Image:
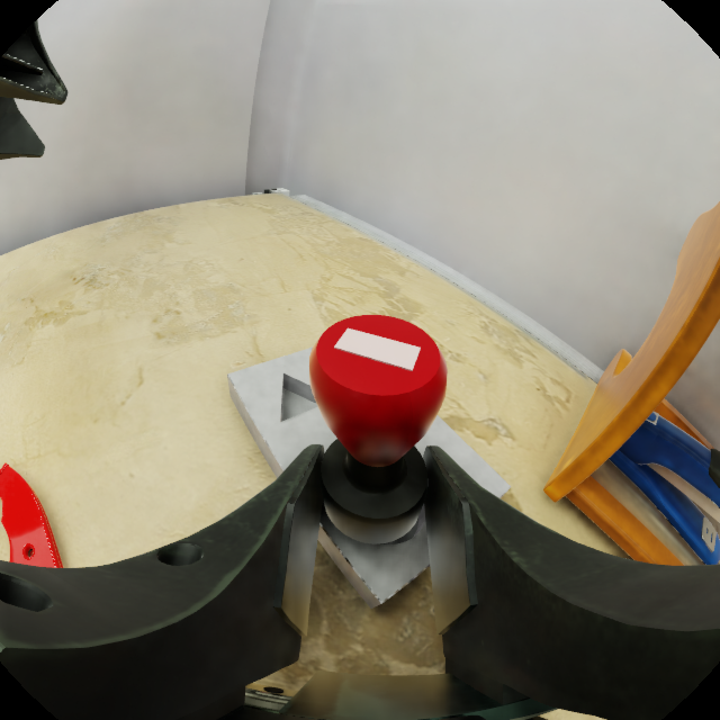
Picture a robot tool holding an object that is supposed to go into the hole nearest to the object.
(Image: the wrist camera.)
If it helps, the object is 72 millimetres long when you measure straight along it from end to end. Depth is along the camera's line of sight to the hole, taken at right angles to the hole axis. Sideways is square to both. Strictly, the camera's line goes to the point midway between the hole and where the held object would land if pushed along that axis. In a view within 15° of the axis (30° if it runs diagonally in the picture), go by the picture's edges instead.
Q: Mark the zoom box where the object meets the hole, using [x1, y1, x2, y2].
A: [210, 260, 560, 610]
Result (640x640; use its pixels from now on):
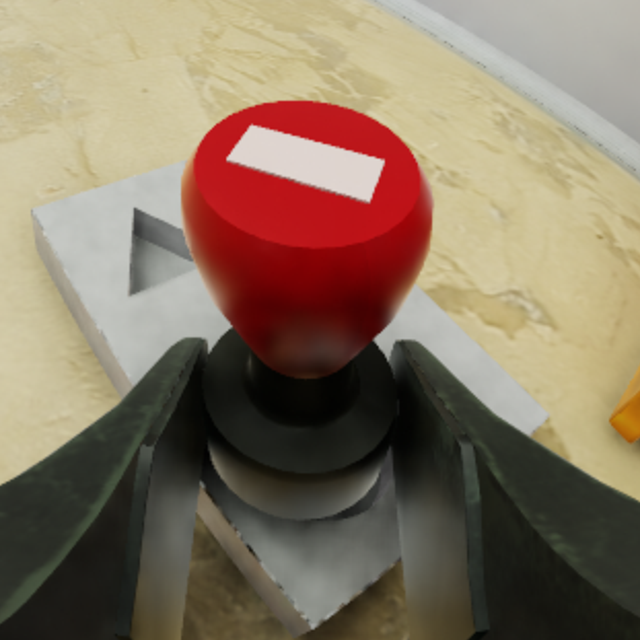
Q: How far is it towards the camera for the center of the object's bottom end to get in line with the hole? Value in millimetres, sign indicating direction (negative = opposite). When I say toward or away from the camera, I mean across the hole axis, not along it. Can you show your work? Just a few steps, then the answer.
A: Bottom at (295, 437), hole at (314, 437)
Gap along the axis ≈ 4.9 mm
Pushed straight in, it lands at (290, 447)
Its miss has a component of 19.0 px closer to the camera
Scale that way ≈ 3.93 px/mm
Offset = 19.0 / 3.93 = 4.8 mm
Answer: -4.8
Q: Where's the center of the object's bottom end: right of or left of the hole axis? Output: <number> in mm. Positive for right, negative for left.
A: -3.6
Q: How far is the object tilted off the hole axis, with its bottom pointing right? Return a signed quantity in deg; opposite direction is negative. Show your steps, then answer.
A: Bottom at (295, 437)
50 mm back along its center line: (294, 283)
If it were straight, that would be at (364, 293)
The difference has a component of 66.7 px left
At about 6.74 px/mm, that's 66.7 / 6.74 = 9.9 mm
Its top leans asin(9.9 / 50) = 11° that way, so its bottom points right
Answer: +11
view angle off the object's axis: 27°
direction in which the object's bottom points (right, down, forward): [0.03, 0.78, 0.62]
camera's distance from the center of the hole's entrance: 13.6 cm
